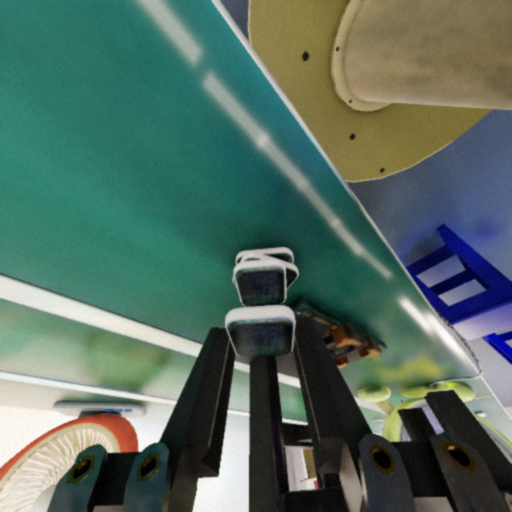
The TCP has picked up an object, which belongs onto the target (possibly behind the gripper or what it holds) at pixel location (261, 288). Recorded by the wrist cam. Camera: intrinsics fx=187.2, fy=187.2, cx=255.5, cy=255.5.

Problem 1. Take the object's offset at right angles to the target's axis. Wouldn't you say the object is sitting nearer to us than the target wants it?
Yes
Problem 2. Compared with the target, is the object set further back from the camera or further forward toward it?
Further forward
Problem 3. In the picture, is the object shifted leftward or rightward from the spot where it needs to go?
It's shifted leftward.
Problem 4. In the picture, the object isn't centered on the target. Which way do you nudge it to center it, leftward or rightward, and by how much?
Rightward, 1.6 mm
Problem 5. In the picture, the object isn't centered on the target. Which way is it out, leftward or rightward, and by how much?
Leftward, 1.6 mm
